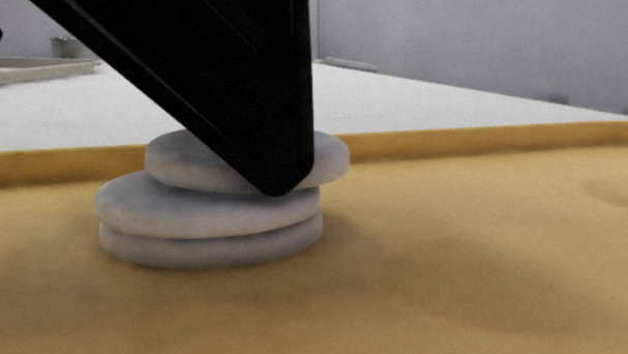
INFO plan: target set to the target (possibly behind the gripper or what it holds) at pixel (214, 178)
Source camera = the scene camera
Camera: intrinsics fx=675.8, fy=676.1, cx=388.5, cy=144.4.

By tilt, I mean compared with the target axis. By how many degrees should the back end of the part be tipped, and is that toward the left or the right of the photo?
1.6°, toward the left.
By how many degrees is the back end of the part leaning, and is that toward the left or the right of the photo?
1.6°, toward the right.
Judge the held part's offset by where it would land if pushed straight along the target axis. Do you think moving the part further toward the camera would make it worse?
No
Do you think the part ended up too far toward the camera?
No
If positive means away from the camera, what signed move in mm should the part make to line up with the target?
-6.2 mm
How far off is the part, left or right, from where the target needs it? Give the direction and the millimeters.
9.4 mm right
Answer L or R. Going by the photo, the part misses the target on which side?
R
